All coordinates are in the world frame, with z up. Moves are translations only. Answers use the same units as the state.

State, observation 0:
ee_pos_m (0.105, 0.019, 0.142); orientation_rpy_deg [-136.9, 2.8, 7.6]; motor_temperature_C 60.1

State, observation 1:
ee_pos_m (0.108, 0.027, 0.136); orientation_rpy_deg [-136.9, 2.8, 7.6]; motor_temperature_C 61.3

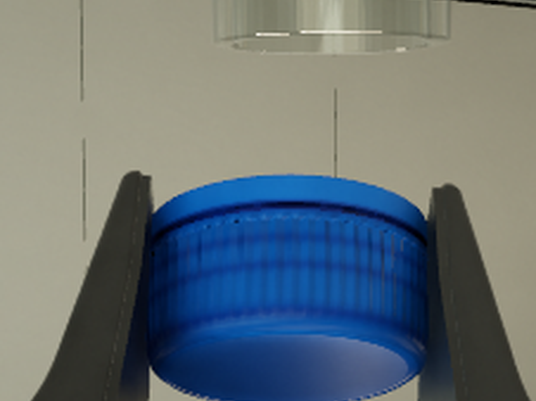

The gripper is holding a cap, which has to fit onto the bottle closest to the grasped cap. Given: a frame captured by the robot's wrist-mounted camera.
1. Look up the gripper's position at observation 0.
(0.105, 0.019, 0.142)
